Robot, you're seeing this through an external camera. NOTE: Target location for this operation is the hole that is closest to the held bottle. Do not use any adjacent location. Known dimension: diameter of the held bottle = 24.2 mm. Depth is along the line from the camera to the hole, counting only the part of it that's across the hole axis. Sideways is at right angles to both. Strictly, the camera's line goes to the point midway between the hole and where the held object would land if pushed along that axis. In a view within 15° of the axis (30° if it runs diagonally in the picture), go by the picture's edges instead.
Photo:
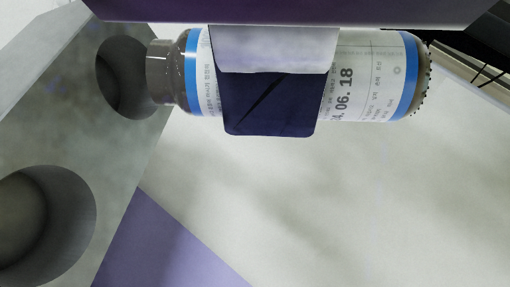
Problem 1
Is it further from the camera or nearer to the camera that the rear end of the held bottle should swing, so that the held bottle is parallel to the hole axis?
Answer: nearer
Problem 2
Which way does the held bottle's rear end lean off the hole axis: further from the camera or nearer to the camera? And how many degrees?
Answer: further, 18°
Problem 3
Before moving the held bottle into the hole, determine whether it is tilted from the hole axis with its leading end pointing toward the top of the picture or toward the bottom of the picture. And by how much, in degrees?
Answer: up, 12°
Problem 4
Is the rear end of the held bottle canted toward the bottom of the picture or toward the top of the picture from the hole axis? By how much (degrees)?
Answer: down, 12°
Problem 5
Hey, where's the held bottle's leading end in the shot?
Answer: (158, 72)
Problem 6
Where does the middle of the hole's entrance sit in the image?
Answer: (133, 78)
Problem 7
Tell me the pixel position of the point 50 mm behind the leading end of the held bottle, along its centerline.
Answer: (336, 76)
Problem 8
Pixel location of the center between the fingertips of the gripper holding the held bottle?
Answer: (272, 81)
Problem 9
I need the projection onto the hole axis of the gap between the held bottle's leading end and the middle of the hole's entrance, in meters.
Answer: 0.0098 m
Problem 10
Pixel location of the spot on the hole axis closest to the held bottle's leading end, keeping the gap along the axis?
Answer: (158, 72)
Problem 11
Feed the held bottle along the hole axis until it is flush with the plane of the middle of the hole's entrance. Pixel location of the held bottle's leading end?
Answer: (133, 78)
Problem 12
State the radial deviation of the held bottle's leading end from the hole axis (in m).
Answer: 0.0000 m
